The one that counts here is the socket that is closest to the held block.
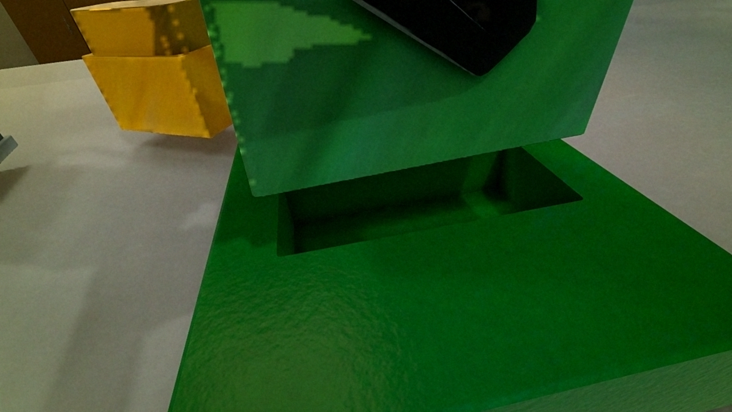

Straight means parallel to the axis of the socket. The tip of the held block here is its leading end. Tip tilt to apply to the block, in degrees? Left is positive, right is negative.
-3°
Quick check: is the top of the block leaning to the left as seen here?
No.
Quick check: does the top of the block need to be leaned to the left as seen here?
Yes.
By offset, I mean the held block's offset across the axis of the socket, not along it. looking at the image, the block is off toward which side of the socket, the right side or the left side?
the left side
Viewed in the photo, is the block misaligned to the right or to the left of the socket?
Left
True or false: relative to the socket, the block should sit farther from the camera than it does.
True
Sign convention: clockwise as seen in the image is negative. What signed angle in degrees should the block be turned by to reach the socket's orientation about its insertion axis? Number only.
-7
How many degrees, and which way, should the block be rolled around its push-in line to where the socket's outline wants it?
7° clockwise.
